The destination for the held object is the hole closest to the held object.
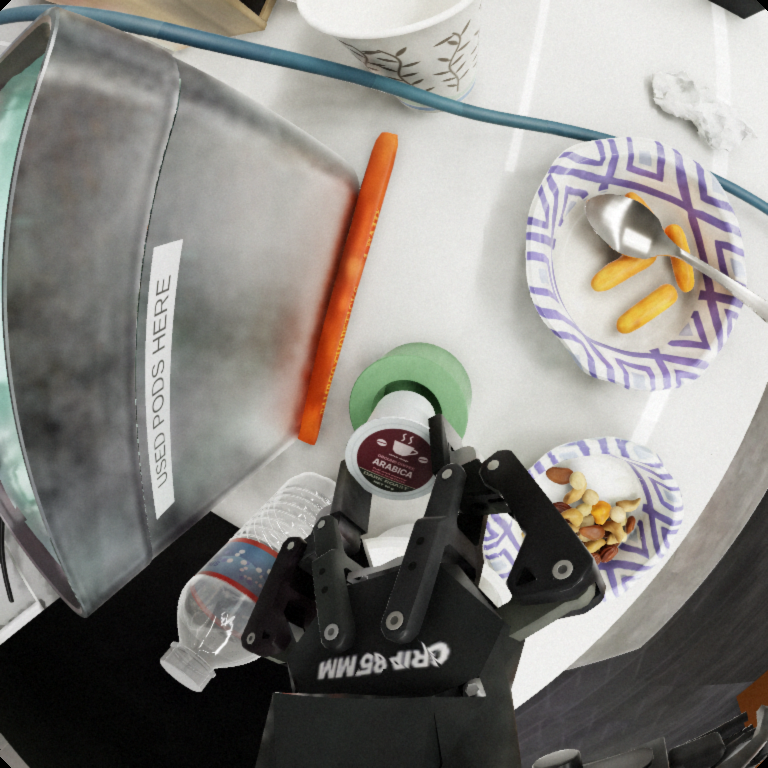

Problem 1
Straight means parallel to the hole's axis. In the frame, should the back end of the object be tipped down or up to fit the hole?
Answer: up
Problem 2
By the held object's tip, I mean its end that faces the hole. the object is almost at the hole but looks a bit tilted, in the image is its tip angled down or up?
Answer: its tip is angled up.
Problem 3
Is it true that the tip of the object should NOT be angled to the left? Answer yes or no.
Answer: yes
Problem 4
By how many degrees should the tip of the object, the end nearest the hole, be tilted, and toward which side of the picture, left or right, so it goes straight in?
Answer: 8° to the right
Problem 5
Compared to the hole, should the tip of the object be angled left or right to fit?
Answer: Right.
